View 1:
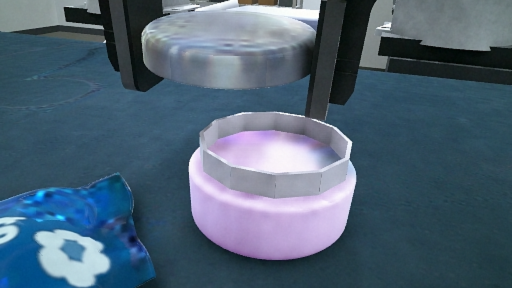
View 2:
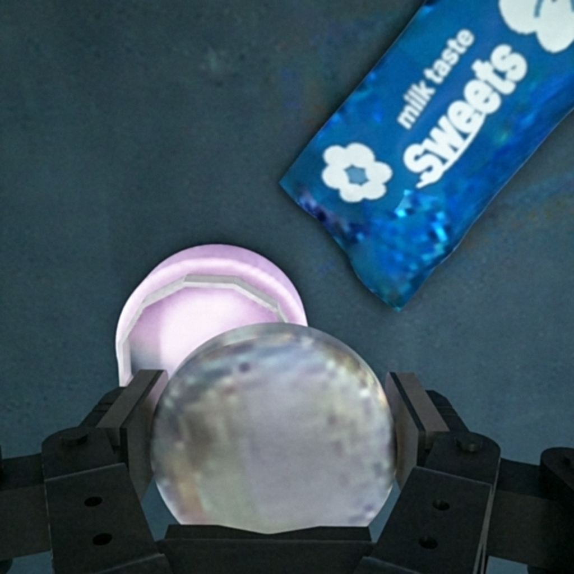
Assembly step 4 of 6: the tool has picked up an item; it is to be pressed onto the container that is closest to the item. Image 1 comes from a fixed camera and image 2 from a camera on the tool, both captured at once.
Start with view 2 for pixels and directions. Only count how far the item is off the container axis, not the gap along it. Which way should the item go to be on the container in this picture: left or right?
left
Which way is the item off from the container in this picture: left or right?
right
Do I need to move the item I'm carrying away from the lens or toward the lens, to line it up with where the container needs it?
I need to move it toward the lens.
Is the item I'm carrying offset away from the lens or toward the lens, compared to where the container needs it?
It's offset away from the lens.
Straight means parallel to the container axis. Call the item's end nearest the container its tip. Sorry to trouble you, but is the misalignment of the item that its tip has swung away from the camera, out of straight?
Yes
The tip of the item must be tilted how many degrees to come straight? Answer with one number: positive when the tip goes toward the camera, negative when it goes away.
+5°
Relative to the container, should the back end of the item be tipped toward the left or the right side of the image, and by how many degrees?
Toward the right side, 2 degrees
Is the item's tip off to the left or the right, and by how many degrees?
The right, 2°
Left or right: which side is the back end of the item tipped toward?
Left
